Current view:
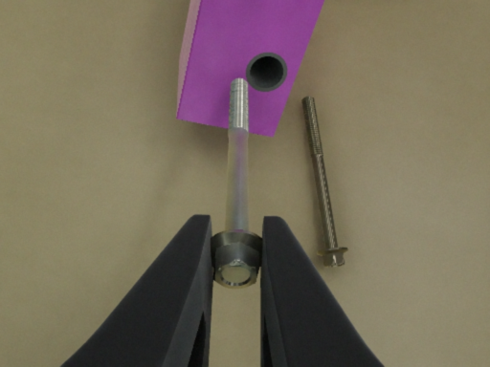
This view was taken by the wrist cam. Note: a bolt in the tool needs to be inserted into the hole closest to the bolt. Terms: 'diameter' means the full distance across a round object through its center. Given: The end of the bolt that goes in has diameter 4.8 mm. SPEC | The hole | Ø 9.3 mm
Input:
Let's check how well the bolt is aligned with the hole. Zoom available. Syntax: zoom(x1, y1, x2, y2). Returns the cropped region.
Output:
zoom(120, 20, 280, 180)
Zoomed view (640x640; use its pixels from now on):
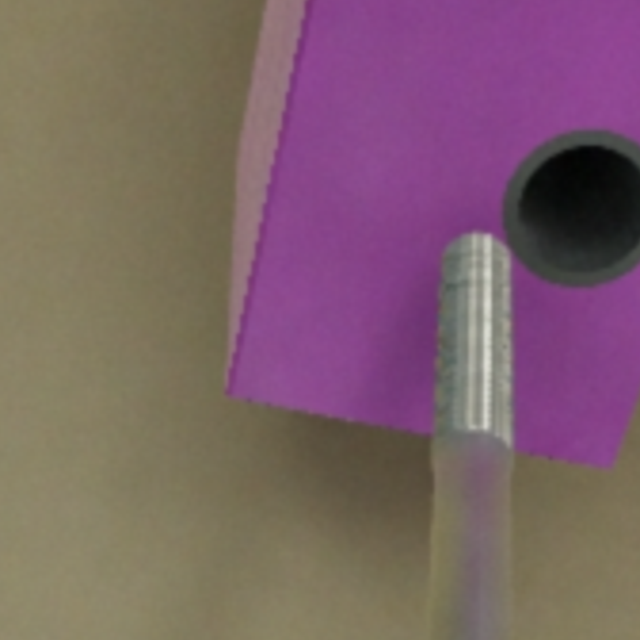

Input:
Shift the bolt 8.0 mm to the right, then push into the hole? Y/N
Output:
No. Swing the bolt's rear end 6° to the right, pivoting on its leading end. Then make that move, and guide it straight in.

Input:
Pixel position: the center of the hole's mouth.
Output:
(585, 210)

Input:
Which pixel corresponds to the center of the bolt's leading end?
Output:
(476, 260)

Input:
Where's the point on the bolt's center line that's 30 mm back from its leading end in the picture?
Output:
(471, 521)

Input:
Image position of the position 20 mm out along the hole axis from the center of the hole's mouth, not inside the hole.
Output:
(630, 355)

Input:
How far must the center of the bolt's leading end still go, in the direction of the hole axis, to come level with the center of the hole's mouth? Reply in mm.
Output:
2.7 mm

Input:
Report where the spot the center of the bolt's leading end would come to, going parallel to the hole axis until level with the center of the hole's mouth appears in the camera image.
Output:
(473, 242)

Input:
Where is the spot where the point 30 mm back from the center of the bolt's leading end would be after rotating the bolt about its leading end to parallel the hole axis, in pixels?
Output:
(523, 511)
